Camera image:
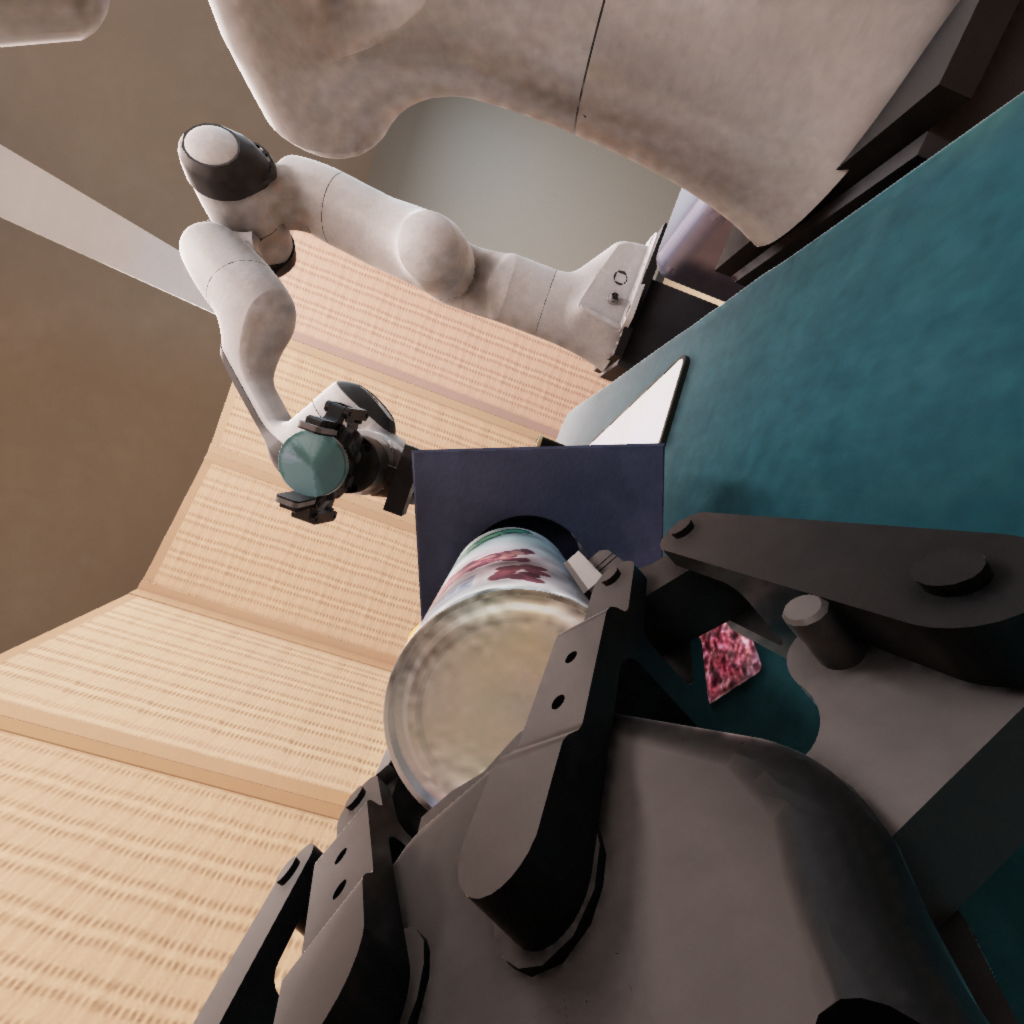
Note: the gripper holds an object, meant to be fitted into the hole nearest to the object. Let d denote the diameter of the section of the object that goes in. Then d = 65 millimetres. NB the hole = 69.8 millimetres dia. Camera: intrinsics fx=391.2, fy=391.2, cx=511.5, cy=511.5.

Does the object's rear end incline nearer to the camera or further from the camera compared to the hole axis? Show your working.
If it were straight, the object would be seen about 18° from end-on
It's seen about 16° from end-on
Its rear end leans 18 - 16 = 2° nearer to the camera, so its leading end points further from the camera
Answer: nearer
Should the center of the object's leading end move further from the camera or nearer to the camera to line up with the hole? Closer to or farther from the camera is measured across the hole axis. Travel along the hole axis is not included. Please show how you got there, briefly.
Leading end at [511, 587], hole at [526, 579]
Gap along the axis ≈ 2.2 mm
Pushed straight in, it lands at [510, 585]
Its miss has a component of 5.0 px further from the camera
Scale that way ≈ 1.79 px/mm
Offset = 5.0 / 1.79 = 2.8 mm
Answer: nearer
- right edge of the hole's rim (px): [590, 572]
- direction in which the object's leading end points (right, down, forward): [-0.01, -0.09, 1.00]
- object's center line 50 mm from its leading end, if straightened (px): [512, 625]
